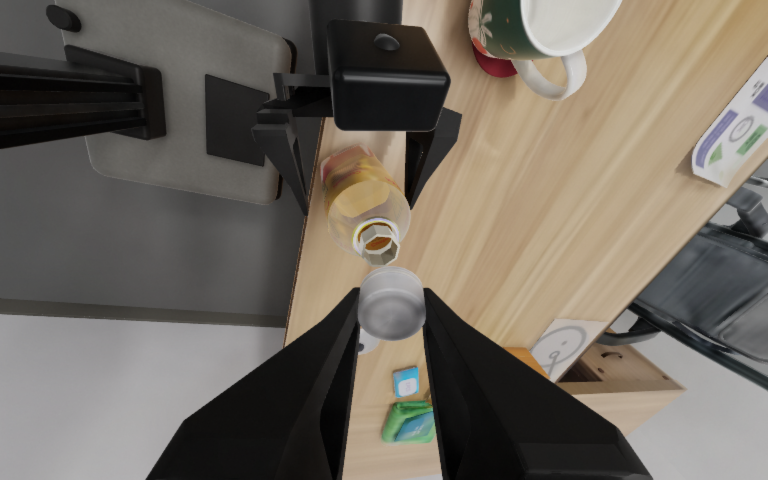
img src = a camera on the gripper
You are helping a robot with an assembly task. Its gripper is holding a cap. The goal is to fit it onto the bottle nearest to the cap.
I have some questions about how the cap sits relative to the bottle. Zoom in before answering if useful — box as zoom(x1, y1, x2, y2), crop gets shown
zoom(320, 200, 460, 340)
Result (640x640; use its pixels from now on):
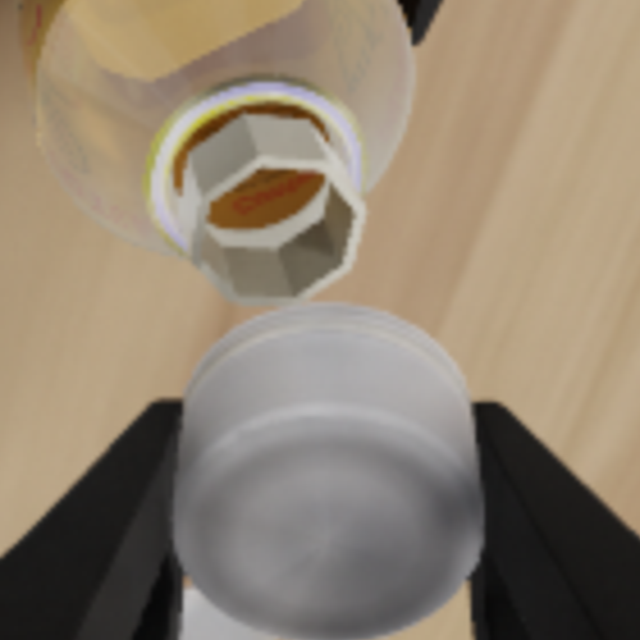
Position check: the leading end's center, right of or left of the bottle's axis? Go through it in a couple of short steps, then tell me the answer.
Leading end at [326, 425], bottle at [278, 234]
Gap along the axis ≈ 37.3 mm
Pushed straight on, it lands at [261, 234]
Its miss has a component of 16.3 px left
Scale that way ≈ 7.69 px/mm
Offset = 16.3 / 7.69 = 2.1 mm
So: Left
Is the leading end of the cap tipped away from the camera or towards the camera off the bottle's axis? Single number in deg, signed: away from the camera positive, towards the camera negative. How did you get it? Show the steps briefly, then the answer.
Leading end at [326, 425]
10 mm back along its center line: [327, 493]
If it were straight, that would be at [350, 495]
The difference has a component of 7.6 px towards the camera
At about 7.52 px/mm, that's 7.6 / 7.52 = 1.0 mm
Its rear end leans asin(1.0 / 10) = 6° that way, so its leading end points away from the camera
So: 6
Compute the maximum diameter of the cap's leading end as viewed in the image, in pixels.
293 px
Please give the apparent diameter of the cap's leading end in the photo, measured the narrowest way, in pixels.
232 px
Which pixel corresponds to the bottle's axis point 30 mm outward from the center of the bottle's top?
[331, 380]
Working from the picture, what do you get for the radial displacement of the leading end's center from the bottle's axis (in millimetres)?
2.3 mm
